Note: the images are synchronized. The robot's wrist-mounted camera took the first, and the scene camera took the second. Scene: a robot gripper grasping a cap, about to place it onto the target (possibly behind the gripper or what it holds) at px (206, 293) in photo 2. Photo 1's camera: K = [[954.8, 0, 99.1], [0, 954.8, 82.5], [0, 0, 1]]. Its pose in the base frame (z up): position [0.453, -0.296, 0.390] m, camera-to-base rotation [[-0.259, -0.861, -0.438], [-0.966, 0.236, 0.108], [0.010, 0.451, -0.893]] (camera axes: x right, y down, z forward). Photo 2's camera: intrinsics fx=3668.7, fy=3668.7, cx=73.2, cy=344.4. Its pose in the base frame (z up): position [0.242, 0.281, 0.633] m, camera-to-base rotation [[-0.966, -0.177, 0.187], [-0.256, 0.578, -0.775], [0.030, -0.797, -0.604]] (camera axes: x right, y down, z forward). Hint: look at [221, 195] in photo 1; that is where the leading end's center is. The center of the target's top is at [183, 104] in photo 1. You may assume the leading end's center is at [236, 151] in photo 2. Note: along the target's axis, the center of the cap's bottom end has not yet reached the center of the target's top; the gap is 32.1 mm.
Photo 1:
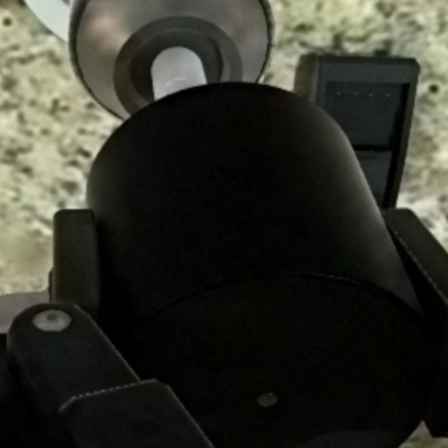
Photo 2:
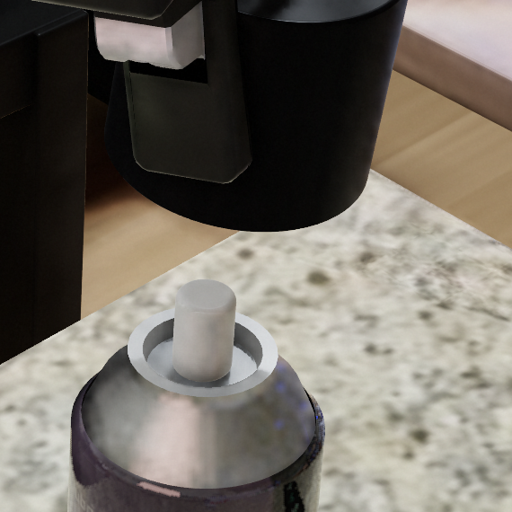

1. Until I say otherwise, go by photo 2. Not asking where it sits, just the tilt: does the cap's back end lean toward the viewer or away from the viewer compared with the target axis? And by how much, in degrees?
Toward, 1 degree
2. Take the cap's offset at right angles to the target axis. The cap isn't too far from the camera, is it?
Yes, it is.
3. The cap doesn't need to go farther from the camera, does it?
No, it doesn't.
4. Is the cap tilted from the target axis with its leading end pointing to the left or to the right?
Left
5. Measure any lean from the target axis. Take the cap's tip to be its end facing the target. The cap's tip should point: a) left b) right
b
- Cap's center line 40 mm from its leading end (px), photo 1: [259, 361]
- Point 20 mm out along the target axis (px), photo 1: [192, 151]
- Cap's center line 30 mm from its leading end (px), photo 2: [262, 21]
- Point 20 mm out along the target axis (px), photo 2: [211, 210]
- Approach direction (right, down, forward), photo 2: [-0.03, 0.80, 0.60]
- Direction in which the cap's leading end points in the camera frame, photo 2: [-0.13, 0.78, 0.62]
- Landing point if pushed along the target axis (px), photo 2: [227, 286]
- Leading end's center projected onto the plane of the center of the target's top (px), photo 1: [202, 113]
